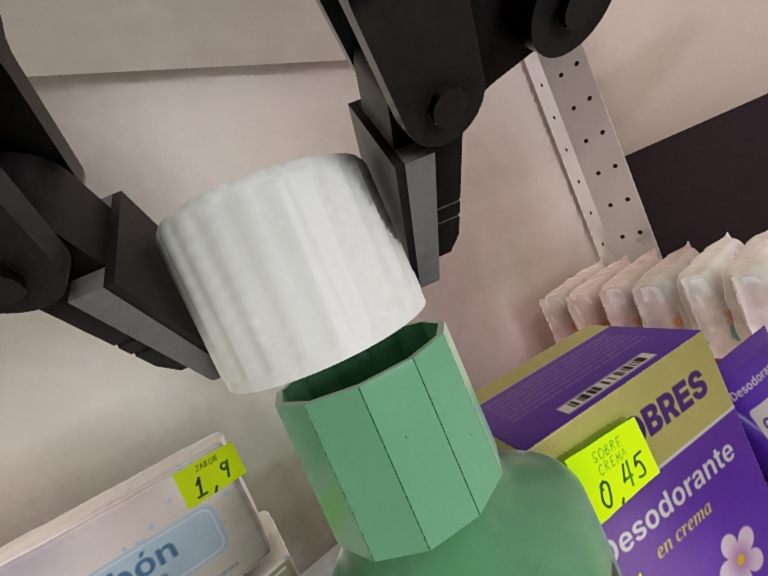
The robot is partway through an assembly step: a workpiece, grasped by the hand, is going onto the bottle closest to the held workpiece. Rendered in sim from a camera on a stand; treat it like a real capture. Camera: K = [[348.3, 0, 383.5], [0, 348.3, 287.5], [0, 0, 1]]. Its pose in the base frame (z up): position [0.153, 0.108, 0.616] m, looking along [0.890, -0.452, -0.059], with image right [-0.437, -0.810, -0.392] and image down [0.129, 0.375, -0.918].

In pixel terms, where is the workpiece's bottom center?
(330, 338)

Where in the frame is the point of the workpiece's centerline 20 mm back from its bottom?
(291, 251)

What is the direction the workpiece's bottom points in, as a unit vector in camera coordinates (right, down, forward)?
[0.38, 0.91, 0.13]

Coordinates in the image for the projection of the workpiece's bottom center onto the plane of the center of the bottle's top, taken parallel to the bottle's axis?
(341, 362)

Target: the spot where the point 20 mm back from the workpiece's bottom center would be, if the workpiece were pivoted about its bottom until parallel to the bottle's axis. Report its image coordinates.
(292, 252)

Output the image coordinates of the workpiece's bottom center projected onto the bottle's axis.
(350, 332)

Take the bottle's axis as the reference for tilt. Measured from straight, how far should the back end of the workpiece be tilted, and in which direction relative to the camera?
4°, away from the camera

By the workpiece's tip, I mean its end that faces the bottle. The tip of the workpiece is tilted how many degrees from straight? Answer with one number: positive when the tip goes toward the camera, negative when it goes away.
-4°

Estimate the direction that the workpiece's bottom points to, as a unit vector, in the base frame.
[0.07, -0.03, -1.00]

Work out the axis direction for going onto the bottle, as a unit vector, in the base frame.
[0.00, 0.00, -1.00]

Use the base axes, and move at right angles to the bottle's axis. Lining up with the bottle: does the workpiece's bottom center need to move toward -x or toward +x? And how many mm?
4.6 mm -x

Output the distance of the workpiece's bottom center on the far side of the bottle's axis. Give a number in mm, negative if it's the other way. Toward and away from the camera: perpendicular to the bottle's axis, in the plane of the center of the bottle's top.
3.5

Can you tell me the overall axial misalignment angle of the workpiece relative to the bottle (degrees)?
4
